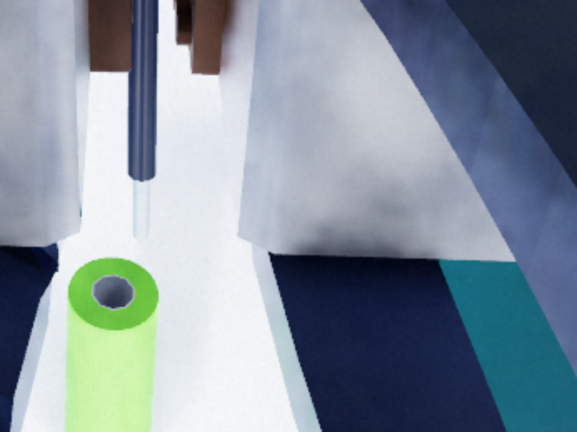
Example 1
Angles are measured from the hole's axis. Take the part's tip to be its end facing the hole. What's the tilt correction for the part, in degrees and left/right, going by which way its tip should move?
2° left

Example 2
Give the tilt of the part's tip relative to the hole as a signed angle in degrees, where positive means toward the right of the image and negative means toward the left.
+2°

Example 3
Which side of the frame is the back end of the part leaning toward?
Left

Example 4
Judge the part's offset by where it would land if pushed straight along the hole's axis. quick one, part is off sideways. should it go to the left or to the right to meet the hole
to the left

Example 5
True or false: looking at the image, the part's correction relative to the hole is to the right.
False

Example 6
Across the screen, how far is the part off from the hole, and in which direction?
3.6 mm to the right

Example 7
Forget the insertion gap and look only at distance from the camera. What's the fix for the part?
Move it away from the camera.
